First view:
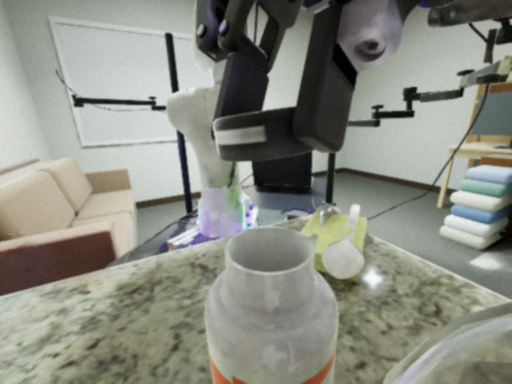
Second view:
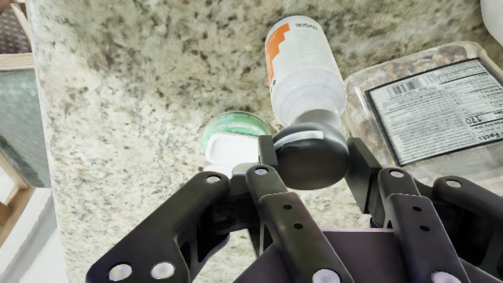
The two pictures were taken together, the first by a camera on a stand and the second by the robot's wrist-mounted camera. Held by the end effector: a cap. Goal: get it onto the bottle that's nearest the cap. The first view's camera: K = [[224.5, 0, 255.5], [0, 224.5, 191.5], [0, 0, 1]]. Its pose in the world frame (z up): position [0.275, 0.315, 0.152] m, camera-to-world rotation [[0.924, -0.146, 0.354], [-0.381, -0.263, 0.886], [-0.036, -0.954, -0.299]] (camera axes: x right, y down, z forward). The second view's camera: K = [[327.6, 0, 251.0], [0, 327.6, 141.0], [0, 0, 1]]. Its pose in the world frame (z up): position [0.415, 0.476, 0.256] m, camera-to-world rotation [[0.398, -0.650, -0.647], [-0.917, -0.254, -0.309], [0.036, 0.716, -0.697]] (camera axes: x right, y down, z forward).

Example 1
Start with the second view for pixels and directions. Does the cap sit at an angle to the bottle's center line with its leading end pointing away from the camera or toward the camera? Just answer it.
Toward
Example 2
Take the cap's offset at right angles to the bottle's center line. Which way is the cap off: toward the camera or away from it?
Toward the camera, 18 mm.
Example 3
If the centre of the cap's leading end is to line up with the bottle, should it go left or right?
Right
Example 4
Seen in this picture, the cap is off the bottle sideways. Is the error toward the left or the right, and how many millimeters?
Toward the left, 7 mm
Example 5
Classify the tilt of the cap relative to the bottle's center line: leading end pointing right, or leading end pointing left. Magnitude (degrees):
Right, 5 degrees
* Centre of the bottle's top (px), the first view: (268, 245)
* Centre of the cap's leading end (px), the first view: (269, 150)
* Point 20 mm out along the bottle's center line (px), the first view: (267, 192)
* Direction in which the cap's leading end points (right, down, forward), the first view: [0.14, 0.94, 0.31]
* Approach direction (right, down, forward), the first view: [0.04, 0.95, 0.30]
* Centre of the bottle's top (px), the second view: (315, 127)
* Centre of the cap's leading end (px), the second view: (306, 147)
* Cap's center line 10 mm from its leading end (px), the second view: (308, 163)
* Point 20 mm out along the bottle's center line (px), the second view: (321, 150)
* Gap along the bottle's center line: 31 mm
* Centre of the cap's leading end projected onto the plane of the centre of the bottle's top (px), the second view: (298, 108)
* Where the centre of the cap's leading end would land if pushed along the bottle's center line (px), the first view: (270, 222)
